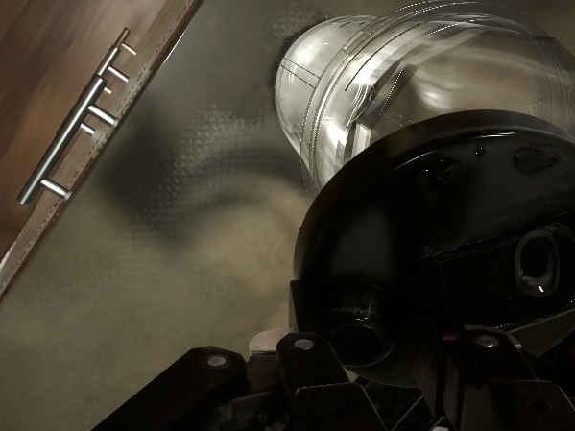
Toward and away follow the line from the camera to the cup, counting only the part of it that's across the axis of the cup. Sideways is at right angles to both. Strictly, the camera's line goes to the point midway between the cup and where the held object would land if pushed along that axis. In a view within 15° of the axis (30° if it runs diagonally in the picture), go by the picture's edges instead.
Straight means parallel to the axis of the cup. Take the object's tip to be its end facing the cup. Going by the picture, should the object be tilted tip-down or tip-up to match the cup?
tip-down
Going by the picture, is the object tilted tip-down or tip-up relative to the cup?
tip-up
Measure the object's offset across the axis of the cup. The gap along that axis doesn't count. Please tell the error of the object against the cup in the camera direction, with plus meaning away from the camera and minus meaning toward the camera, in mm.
-2.2 mm
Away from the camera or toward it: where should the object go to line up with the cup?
Away from it
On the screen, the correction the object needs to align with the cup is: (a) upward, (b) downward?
(a) upward
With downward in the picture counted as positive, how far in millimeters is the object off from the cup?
+27.7 mm
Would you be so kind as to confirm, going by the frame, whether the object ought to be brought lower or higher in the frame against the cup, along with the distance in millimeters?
Higher, 27.7 mm
